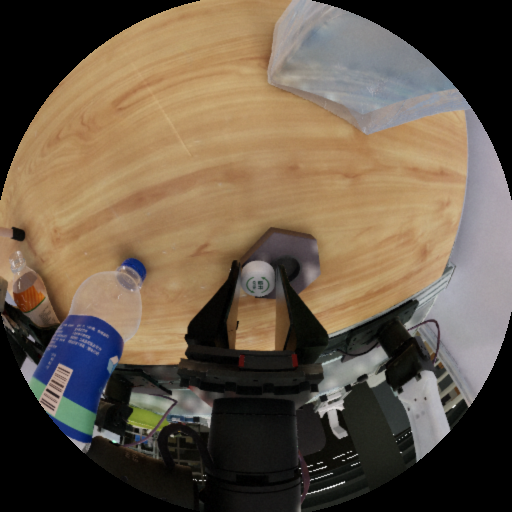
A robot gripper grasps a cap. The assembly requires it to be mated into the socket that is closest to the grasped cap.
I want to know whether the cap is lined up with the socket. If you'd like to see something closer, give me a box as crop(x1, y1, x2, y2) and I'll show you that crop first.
crop(180, 190, 320, 330)
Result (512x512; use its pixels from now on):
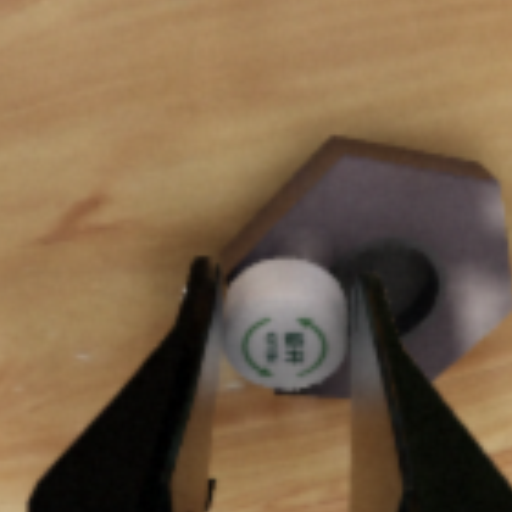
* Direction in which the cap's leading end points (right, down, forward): [0.02, -0.54, 0.84]
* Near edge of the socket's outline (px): (368, 250)
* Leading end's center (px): (285, 307)
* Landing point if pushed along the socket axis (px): (282, 298)
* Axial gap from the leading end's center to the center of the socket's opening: 0.0040 m
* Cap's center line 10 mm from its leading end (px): (284, 333)
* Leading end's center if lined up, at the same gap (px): (387, 305)

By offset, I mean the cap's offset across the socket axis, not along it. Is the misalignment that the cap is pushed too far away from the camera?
No

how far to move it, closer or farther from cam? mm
farther, 11.2 mm

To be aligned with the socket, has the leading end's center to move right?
Yes

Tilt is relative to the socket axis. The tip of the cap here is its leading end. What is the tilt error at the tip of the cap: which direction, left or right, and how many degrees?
Right, 10.0°
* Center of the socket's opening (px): (383, 296)
